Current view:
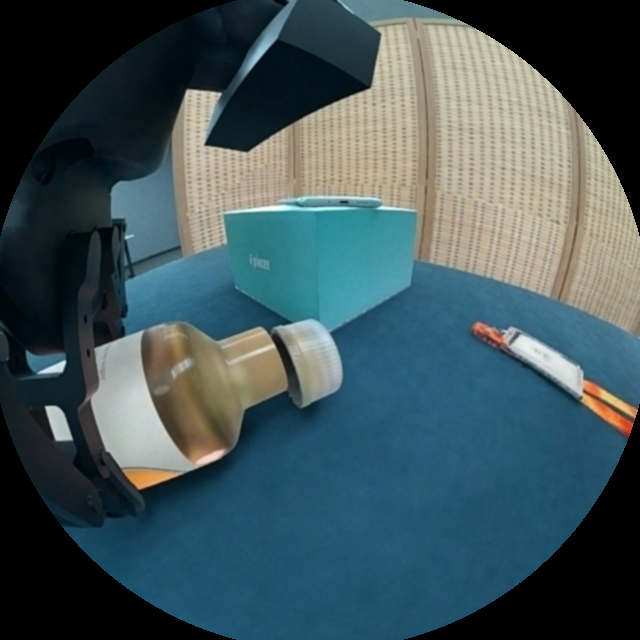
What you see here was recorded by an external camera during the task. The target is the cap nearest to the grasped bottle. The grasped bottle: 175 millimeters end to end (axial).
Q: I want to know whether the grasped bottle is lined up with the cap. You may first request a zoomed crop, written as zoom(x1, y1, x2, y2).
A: zoom(20, 230, 380, 590)
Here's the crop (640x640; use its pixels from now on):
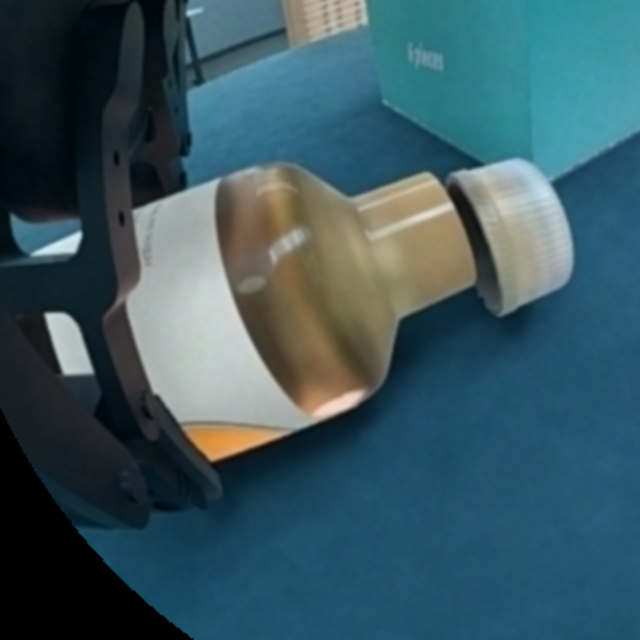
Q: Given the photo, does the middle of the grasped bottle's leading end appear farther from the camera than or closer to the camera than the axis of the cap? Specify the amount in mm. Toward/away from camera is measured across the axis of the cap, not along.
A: Can't tell exactly from this view: somewhere between 3.0 mm closer and 7.0 mm farther. I'd look again from closer, or from another side.
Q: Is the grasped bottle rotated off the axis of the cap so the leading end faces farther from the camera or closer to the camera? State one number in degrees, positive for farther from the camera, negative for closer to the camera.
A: 4.3
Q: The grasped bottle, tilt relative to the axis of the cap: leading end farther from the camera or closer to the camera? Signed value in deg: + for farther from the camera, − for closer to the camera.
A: 4.3
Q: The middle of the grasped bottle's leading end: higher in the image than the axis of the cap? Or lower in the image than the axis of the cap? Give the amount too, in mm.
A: 6.5 mm higher
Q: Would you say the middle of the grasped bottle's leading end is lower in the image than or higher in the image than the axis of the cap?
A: higher
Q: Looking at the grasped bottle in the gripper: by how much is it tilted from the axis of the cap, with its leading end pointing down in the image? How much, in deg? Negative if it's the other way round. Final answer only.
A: -4.4
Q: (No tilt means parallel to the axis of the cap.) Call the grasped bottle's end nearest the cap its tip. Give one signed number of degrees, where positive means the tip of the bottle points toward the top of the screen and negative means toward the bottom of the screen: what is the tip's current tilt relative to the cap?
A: 4.4
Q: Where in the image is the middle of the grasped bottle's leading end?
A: (446, 229)
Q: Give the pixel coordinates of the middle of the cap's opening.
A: (471, 246)
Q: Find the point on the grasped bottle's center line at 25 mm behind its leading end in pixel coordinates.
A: (363, 263)
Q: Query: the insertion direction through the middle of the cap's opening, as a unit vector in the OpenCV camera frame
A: [0.88, -0.26, 0.41]
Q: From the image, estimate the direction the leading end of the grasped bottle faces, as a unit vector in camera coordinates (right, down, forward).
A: [0.82, -0.31, 0.49]
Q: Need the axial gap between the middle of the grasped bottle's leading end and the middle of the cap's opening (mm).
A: 4.6
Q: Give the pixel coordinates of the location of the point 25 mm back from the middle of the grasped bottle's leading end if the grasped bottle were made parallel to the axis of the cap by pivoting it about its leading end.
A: (360, 256)
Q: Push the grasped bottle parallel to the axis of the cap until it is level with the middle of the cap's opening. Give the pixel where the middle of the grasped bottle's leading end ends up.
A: (461, 224)
